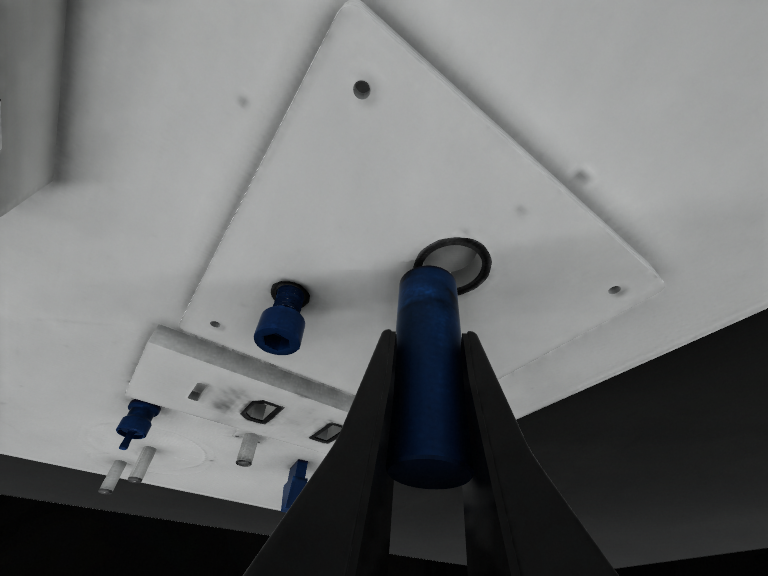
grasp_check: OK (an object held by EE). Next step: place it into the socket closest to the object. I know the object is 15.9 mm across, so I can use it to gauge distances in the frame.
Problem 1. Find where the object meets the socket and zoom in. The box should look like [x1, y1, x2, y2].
[220, 150, 570, 500]
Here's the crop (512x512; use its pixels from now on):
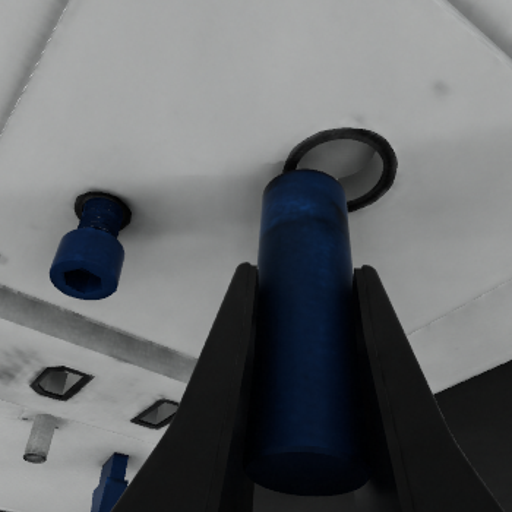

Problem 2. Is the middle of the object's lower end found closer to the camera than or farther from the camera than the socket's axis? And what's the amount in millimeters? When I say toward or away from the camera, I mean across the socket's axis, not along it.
Farther, 1.1 mm

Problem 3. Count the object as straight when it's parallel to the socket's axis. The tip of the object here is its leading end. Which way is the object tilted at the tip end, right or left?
Right

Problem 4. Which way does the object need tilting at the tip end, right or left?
Left

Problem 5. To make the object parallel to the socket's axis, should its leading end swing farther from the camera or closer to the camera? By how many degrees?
Closer, 1 deg

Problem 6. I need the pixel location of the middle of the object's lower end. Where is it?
[303, 198]

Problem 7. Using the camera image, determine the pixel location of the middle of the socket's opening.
[338, 174]

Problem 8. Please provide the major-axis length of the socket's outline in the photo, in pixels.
89 px

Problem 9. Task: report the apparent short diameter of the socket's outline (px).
65 px

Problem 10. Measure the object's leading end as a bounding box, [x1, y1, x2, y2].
[262, 167, 346, 227]

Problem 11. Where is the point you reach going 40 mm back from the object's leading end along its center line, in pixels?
[305, 400]

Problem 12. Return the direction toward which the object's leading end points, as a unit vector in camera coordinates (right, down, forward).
[0.08, -0.69, 0.72]

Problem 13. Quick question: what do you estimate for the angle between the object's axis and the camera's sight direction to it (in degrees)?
43 deg

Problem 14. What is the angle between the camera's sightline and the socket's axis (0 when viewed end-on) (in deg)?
42 deg

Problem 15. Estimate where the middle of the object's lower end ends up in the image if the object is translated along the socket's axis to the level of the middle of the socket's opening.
[302, 183]

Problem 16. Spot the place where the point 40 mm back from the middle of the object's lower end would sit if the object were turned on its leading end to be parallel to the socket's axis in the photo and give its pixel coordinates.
[322, 402]
